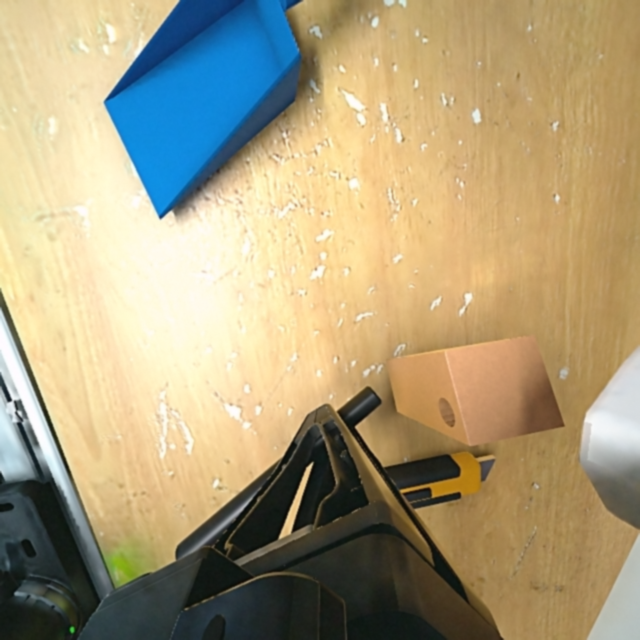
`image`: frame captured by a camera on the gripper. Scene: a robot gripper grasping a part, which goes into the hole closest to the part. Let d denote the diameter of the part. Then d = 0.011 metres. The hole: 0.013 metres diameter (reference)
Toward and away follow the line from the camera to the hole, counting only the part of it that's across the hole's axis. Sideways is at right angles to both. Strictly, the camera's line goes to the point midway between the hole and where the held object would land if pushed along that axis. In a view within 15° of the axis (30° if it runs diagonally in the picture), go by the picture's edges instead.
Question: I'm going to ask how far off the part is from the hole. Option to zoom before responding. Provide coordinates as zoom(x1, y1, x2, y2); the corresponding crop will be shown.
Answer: zoom(280, 280, 470, 470)
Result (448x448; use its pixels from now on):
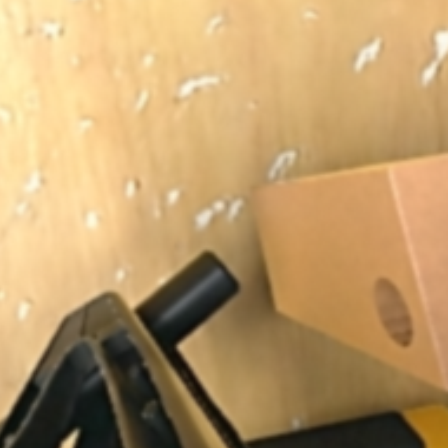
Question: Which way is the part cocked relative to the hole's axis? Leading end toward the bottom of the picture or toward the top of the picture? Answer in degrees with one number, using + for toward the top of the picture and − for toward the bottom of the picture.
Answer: +27
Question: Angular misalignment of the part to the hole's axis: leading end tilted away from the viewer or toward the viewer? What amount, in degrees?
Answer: Toward, 14 degrees
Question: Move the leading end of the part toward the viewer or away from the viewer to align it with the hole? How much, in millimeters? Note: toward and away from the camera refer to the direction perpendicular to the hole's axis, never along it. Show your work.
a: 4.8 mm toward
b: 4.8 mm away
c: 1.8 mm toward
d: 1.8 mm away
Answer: Leading end at (225,266), hole at (392,311)
Gap along the axis ≈ 28.5 mm
Pushed straight in, it lands at (357,241)
Its miss has a component of 10.8 px away from the viewer
Scale that way ≈ 2.24 px/mm
Offset = 10.8 / 2.24 = 4.8 mm
Answer: a
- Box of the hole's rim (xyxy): [373, 277, 413, 347]
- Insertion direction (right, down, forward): [0.98, -0.16, 0.07]
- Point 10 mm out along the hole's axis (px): (342,321)
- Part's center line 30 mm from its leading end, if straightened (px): (81,294)
